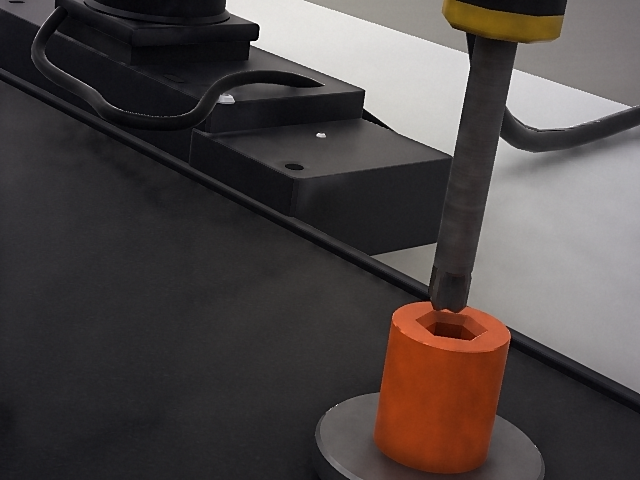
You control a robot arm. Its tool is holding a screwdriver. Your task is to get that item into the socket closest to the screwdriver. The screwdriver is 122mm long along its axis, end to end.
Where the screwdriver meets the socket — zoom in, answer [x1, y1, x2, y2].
[320, 200, 510, 390]
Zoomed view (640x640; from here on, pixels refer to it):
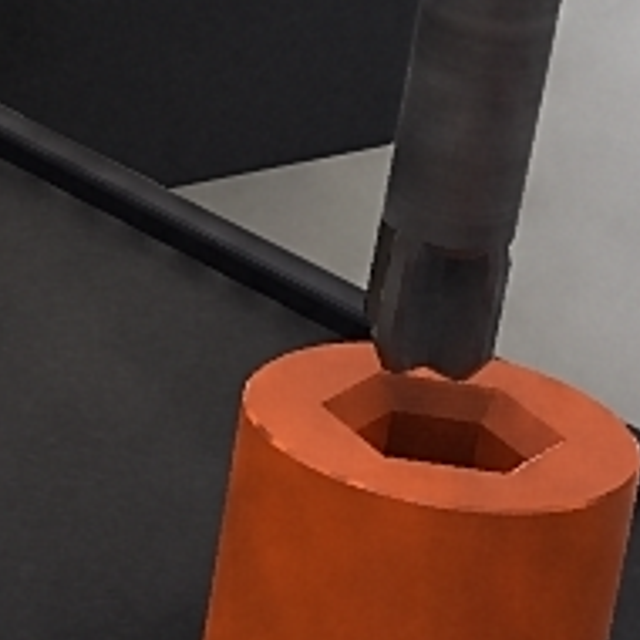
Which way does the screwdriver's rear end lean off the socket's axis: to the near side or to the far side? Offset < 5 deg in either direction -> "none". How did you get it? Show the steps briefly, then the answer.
Leading end at (421, 362)
20 mm back along its center line: (475, 85)
If it were straight, that would be at (470, 86)
The difference has a component of 1.5 px to the far side
At about 4.75 px/mm, that's 1.5 / 4.75 = 0.3 mm
Its rear end leans asin(0.3 / 20) = 1° that way, so its leading end points to the near side
=> none
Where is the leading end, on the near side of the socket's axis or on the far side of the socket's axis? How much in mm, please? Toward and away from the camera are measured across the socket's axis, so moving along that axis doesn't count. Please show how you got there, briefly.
Leading end at (421, 362), socket at (443, 421)
Gap along the axis ≈ 6.5 mm
Pushed straight in, it lands at (406, 449)
Its miss has a component of 34.1 px to the near side
Scale that way ≈ 5.65 px/mm
Offset = 34.1 / 5.65 = 6.0 mm
=> near side, 6.0 mm
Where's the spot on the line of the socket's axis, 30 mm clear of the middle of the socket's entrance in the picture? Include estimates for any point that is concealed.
(515, 15)
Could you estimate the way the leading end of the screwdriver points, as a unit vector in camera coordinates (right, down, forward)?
[-0.15, 0.93, 0.33]
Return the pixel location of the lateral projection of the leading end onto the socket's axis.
(458, 335)
